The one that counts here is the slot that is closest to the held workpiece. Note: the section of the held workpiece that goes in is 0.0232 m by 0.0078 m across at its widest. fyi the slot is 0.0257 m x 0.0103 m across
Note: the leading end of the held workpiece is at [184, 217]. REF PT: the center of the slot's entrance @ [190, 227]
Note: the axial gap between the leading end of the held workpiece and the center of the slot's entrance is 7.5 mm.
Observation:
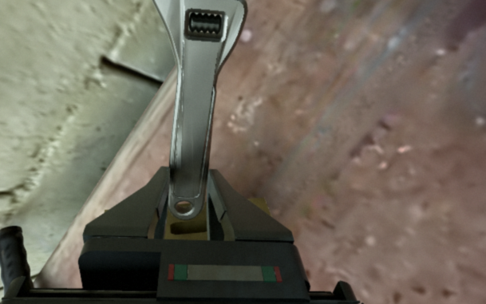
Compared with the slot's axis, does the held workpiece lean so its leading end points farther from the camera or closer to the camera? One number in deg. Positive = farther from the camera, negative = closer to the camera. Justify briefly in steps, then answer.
Leading end at [184, 217]
50 mm back along its center line: [190, 154]
If it were straight, that would be at [183, 155]
The difference has a component of 0.9 px farther from the camera
At about 1.08 px/mm, that's 0.9 / 1.08 = 0.8 mm
Its tail end leans asin(0.8 / 50) = 1° that way, so its leading end points closer to the camera
Answer: -1
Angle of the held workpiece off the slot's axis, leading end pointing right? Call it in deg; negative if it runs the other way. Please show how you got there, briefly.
Leading end at [184, 217]
50 mm back along its center line: [190, 154]
If it were straight, that would be at [183, 155]
The difference has a component of 6.8 px right
At about 1.8 px/mm, that's 6.8 / 1.8 = 3.8 mm
Its tail end leans asin(3.8 / 50) = 4° that way, so its leading end points left
Answer: -4
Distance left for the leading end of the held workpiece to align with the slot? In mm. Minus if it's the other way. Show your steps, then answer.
Leading end at [184, 217], slot at [190, 227]
Gap along the axis ≈ 7.5 mm
Pushed straight in, it lands at [184, 225]
Its miss has a component of 5.5 px left
Scale that way ≈ 1.53 px/mm
Offset = 5.5 / 1.53 = 3.6 mm
Answer: -3.6
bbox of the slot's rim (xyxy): [170, 220, 210, 234]
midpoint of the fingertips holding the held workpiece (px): [188, 176]
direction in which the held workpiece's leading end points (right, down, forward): [-0.12, 0.84, 0.53]
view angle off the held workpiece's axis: 43°
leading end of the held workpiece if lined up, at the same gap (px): [190, 219]
